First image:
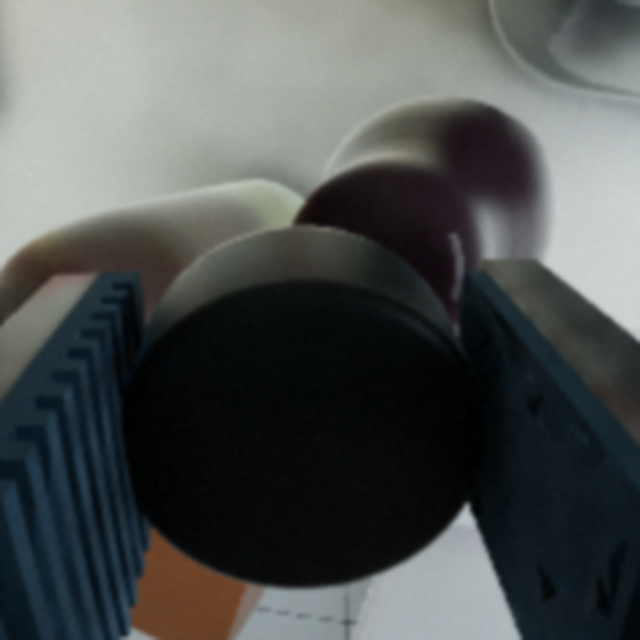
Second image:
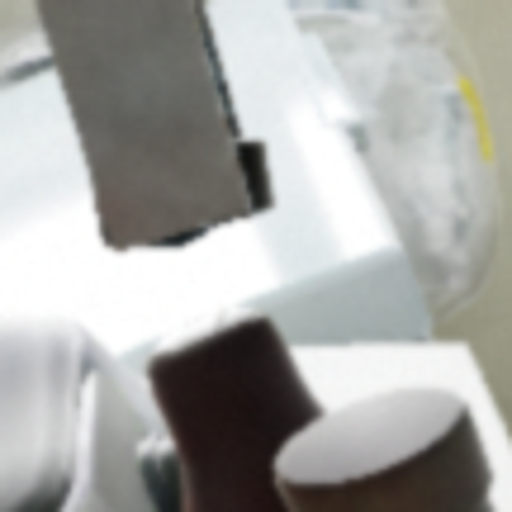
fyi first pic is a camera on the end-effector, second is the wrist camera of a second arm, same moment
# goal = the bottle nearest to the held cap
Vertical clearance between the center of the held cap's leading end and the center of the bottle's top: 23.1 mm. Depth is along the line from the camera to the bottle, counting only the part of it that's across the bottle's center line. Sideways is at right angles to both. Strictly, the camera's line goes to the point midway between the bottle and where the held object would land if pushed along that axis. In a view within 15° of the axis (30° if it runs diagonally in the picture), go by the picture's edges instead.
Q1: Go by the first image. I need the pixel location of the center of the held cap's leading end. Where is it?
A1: (299, 374)
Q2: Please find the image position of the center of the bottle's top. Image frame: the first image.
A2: (372, 270)
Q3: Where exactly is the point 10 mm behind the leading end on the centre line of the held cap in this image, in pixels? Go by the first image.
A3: (302, 429)
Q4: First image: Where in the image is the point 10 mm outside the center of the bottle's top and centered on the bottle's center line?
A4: (353, 286)
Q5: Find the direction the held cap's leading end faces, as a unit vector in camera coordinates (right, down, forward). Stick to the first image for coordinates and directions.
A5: [-0.05, -0.38, 0.92]
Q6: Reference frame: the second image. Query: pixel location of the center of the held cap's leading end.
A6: (189, 227)
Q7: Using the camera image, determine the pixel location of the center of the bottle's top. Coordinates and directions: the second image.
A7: (201, 331)
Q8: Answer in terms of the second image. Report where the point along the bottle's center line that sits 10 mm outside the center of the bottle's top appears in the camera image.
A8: (181, 291)
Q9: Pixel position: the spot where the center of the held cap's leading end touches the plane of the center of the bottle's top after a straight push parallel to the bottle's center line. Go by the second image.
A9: (233, 322)
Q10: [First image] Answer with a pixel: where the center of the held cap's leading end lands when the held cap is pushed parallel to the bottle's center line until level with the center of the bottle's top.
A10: (354, 318)
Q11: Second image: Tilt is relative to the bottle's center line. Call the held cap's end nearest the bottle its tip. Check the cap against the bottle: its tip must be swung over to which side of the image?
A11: Right
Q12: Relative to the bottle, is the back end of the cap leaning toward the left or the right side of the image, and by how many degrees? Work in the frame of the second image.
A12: Toward the right side, 12.6 degrees
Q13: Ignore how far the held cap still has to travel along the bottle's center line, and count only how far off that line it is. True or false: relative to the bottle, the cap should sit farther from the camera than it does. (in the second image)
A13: True
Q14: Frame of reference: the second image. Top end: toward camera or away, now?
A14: away
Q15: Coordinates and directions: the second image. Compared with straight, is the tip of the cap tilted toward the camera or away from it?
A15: The tip is tilted 17.8° toward the camera.
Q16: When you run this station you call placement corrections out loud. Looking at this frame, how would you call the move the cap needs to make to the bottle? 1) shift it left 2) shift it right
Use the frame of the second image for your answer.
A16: 1
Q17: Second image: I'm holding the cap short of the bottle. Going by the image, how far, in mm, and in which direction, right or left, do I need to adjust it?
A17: 6 mm, left
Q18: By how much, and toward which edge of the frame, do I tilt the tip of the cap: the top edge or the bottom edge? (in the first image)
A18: 10.4° toward the bottom edge
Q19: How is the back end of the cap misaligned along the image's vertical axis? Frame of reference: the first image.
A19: Tilted down
